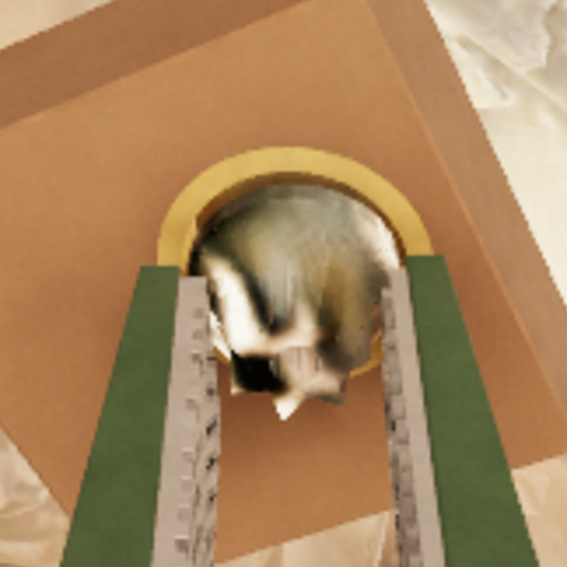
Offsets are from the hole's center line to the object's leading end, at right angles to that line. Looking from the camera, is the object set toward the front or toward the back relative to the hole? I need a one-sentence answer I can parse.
It is set toward the front.

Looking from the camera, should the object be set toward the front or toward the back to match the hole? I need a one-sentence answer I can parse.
It should be set toward the back.

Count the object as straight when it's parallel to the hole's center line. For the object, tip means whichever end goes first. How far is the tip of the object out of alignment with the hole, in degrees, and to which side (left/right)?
7 degrees, left

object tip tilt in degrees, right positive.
-7

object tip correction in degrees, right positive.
7

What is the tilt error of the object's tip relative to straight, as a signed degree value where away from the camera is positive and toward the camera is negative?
-3°

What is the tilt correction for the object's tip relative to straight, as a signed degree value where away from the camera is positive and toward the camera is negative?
+3°

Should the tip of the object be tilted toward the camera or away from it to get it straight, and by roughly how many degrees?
Away from the camera, 3°
